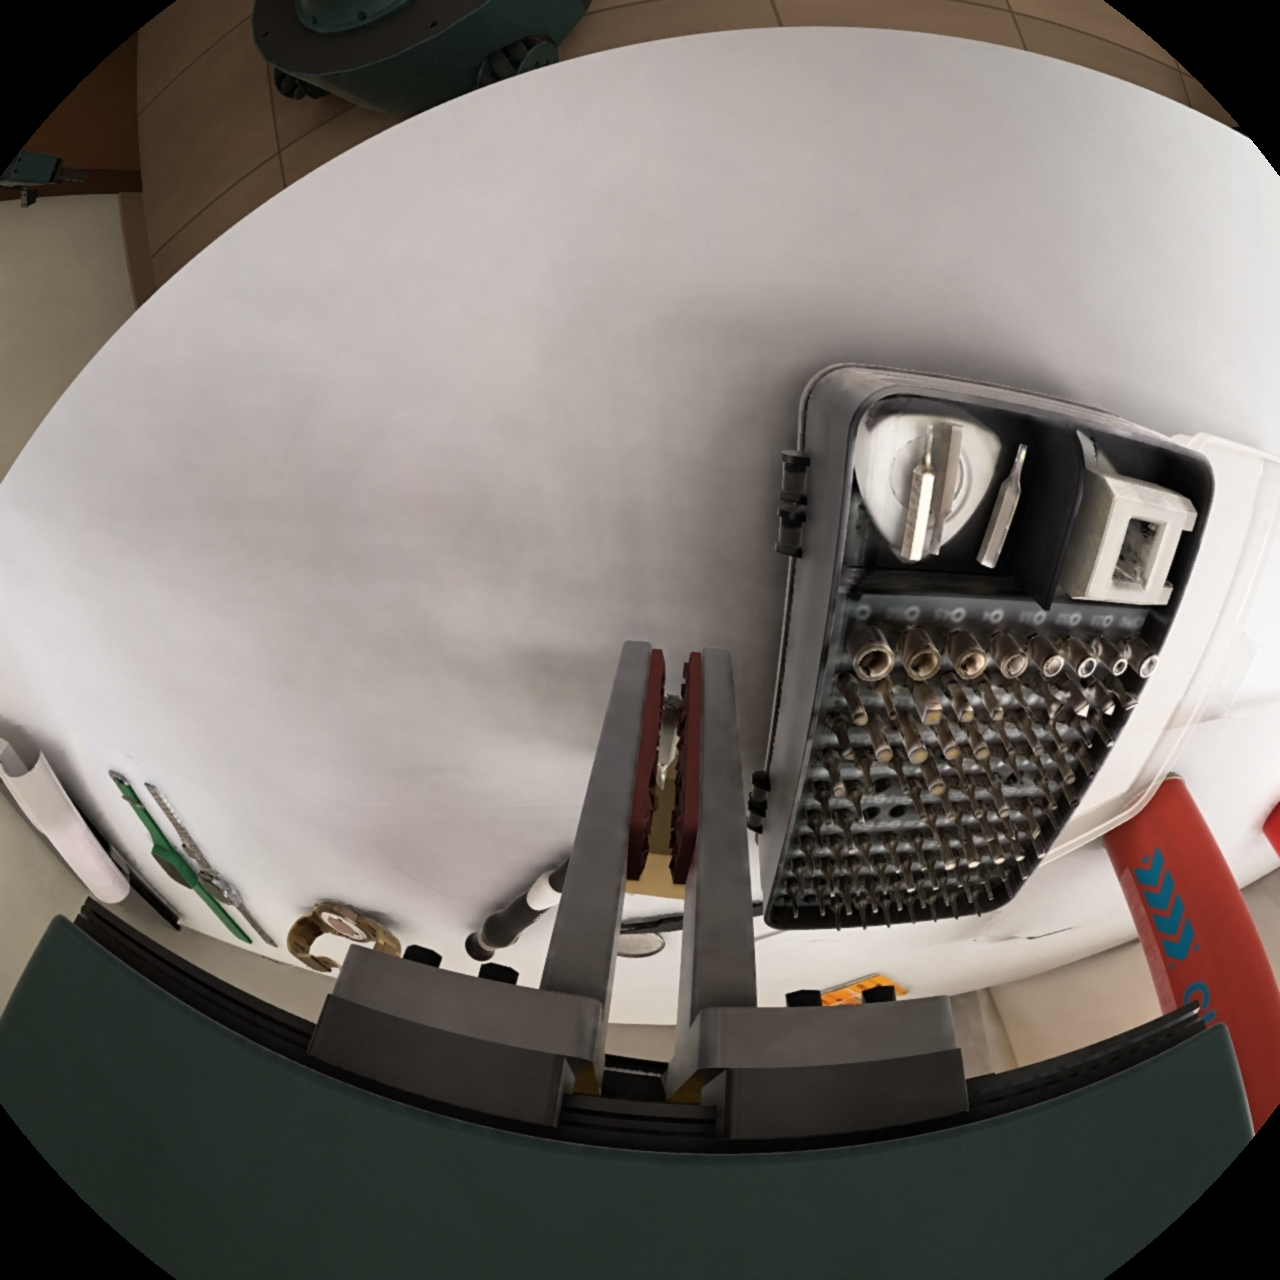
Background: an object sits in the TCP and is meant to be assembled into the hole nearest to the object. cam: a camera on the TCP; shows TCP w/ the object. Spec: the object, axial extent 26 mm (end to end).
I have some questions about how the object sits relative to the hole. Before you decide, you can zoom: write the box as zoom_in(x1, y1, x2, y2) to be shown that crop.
zoom_in(590, 670, 770, 850)
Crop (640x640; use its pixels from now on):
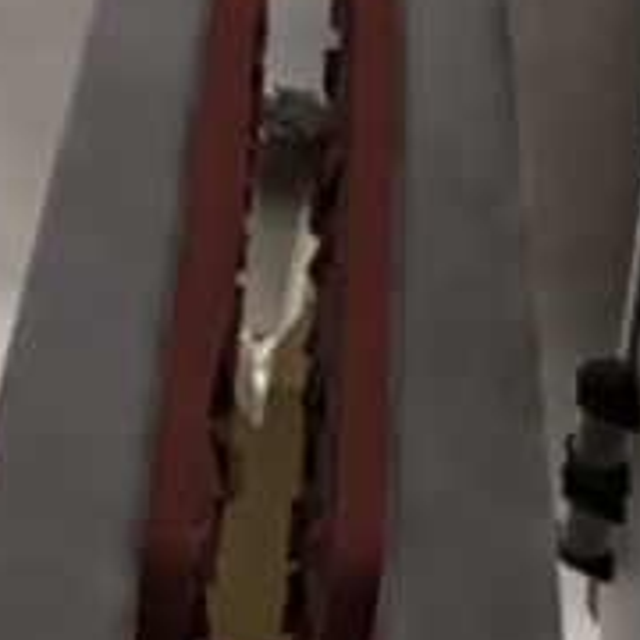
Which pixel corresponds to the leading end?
(247, 409)
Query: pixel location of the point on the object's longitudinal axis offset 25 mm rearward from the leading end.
(289, 121)
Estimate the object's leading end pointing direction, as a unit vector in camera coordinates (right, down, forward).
[-0.07, 0.81, 0.58]
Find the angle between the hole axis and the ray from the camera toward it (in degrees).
25°
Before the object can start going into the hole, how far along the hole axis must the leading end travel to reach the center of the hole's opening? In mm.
5.4 mm
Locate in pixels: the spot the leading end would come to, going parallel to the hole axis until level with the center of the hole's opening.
(247, 445)
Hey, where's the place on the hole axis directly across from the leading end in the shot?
(208, 436)
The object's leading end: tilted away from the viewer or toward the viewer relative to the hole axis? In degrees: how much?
toward, 12°
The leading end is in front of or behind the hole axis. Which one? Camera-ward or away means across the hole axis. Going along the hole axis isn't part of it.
behind
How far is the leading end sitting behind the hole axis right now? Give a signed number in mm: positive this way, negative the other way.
1.9
